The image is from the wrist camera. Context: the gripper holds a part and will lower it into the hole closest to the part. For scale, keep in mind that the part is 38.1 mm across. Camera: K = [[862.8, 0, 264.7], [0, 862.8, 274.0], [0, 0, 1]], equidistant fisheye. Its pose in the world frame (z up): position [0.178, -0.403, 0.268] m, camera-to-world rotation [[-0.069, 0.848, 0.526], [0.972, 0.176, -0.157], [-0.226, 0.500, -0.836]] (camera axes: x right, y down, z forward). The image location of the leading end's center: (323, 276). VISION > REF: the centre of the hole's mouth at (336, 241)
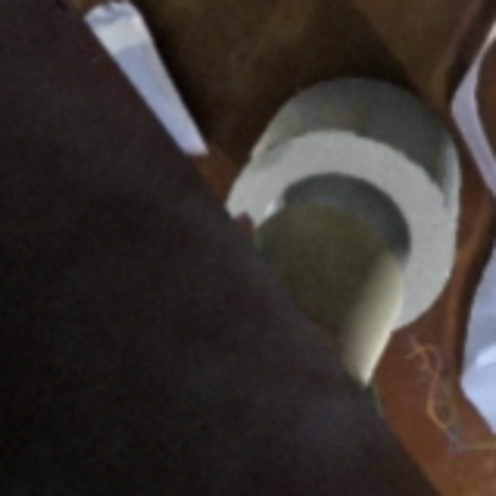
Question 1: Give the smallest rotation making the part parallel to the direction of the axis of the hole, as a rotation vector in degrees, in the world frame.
[-8, -1, 0]

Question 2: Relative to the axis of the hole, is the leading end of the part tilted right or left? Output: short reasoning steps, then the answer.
Leading end at (323, 276)
10 mm back along its center line: (309, 298)
If it were straight, that would be at (316, 299)
The difference has a component of 6.3 px left
At about 4.55 px/mm, that's 6.3 / 4.55 = 1.4 mm
Its rear end leans asin(1.4 / 10) = 8° that way, so its leading end points right
=> right

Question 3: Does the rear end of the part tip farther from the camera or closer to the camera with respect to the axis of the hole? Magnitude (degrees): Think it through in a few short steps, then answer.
Leading end at (323, 276)
10 mm back along its center line: (309, 298)
If it were straight, that would be at (316, 299)
The difference has a component of 1.3 px farther from the camera
At about 3.79 px/mm, that's 1.3 / 3.79 = 0.3 mm
Its rear end leans asin(0.3 / 10) = 2° that way, so its leading end points closer to the camera
=> 2 deg farther

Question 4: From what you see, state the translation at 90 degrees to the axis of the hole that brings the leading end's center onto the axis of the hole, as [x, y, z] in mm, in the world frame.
[4.9, -0.6, 0.0]

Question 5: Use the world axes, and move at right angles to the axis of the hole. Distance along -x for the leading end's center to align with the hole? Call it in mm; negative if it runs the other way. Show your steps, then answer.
Move right ≈ 0.2 mm, along [0.17, 0.99, 0.00]
Move farther from the camera ≈ 4.9 mm, along [0.99, -0.17, 0.00]
x: 0.2 × 0.17 + 4.9 × 0.99 = 4.9 mm
=> -4.9

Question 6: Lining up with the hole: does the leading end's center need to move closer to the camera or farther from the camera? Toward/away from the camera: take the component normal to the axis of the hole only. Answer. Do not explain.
farther

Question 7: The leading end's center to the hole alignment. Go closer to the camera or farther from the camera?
farther
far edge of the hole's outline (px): (316, 301)
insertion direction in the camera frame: [0.23, -0.50, 0.84]
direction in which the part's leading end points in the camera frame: [0.36, -0.48, 0.80]
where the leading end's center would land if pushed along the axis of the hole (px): (340, 225)
